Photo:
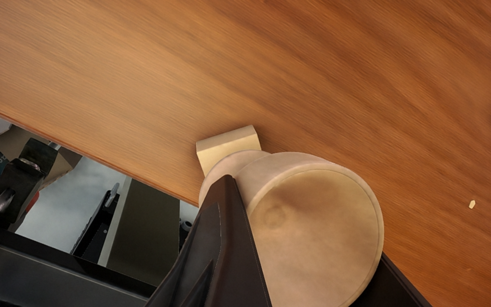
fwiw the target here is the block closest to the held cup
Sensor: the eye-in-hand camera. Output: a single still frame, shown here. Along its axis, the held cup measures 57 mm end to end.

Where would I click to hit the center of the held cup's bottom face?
x=247, y=198
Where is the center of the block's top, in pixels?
x=235, y=170
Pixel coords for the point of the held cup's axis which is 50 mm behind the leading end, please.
x=302, y=238
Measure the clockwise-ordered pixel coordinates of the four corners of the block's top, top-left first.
x=195, y=152, x=257, y=133, x=272, y=187, x=214, y=205
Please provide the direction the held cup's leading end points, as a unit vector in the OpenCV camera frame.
[-0.32, -0.12, 0.94]
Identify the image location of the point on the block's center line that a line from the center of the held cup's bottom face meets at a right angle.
x=242, y=194
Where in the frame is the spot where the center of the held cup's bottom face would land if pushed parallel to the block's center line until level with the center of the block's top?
x=240, y=173
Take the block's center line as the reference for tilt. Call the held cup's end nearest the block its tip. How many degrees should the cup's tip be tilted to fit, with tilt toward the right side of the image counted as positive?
13.9°
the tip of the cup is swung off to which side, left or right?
left
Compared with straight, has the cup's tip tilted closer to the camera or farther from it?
Farther from the camera.
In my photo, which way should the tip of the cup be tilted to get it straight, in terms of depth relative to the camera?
Toward the camera
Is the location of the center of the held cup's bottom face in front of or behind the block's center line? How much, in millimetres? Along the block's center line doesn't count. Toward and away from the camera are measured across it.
Behind, 2.4 mm
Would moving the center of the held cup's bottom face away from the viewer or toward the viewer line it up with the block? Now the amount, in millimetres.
Toward, 2.4 mm
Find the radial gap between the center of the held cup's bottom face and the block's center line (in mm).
3.0 mm
